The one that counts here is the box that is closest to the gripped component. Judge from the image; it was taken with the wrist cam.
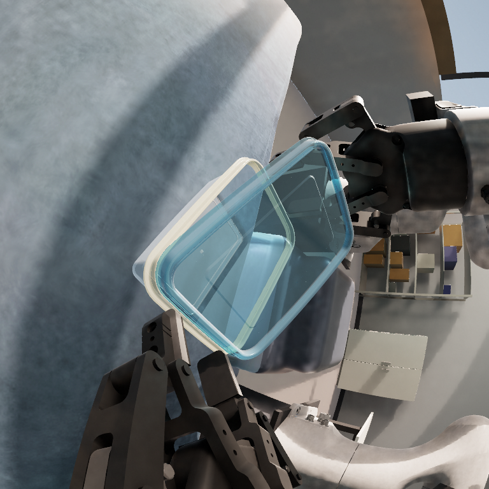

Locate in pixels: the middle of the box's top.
(246, 252)
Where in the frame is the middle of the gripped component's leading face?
(279, 251)
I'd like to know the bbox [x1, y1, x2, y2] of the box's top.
[141, 150, 298, 361]
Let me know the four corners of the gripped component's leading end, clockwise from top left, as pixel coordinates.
(139, 272), (315, 128), (350, 240), (240, 363)
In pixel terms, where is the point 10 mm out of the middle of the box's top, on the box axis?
(256, 252)
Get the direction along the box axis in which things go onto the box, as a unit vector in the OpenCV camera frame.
[-0.76, 0.01, 0.65]
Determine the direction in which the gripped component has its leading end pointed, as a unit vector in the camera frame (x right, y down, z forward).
[-0.56, -0.25, 0.79]
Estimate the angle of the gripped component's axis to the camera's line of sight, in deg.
46°
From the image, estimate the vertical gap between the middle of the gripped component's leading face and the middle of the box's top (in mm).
31.0 mm
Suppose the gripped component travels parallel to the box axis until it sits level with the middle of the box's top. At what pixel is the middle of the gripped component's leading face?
(245, 251)
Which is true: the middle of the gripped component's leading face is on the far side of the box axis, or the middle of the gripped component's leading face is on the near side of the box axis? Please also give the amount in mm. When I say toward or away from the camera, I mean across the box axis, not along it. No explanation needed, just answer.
Near side, 0.7 mm
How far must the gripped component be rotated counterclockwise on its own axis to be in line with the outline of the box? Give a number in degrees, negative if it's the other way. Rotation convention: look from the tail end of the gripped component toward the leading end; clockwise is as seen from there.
0
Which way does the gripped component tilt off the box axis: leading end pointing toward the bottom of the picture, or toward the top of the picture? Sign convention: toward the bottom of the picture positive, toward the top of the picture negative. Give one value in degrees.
-16
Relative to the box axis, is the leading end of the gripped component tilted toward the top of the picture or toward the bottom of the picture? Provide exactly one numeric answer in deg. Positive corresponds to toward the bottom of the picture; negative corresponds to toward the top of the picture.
-16
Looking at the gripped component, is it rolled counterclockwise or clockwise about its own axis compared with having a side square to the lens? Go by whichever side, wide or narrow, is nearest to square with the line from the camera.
Clockwise
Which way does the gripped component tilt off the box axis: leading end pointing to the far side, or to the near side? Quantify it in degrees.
Far side, 14°
